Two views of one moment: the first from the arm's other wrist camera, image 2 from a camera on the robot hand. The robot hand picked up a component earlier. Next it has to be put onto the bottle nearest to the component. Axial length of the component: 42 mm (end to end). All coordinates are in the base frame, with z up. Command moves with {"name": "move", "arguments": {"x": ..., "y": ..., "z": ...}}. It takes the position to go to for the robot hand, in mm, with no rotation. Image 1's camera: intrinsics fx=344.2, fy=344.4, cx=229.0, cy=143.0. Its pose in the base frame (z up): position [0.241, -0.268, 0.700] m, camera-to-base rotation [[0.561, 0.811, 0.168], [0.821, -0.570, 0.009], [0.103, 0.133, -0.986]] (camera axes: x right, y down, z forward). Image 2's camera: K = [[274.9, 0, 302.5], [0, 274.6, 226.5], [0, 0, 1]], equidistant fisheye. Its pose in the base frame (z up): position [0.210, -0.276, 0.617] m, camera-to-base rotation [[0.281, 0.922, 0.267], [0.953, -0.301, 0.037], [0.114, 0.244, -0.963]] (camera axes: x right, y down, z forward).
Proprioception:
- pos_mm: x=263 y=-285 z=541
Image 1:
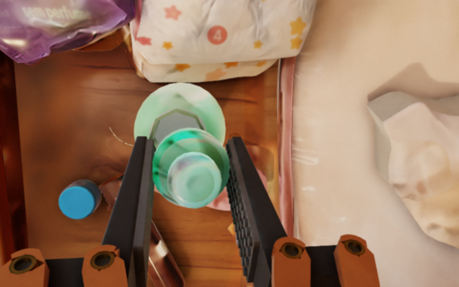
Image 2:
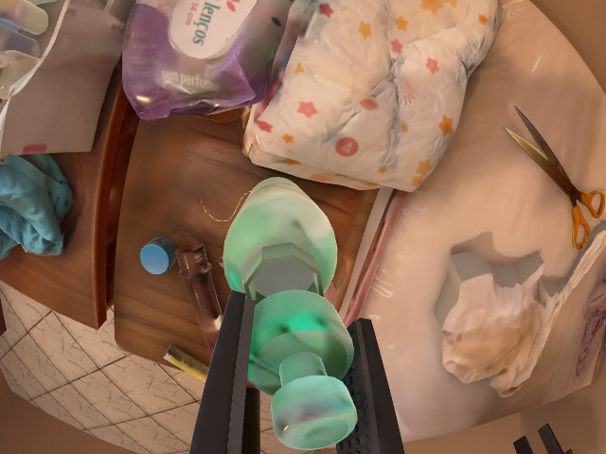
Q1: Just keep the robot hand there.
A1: {"name": "move", "arguments": {"x": 263, "y": -285, "z": 541}}

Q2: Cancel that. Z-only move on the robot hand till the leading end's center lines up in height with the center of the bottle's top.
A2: {"name": "move", "arguments": {"x": 263, "y": -285, "z": 535}}
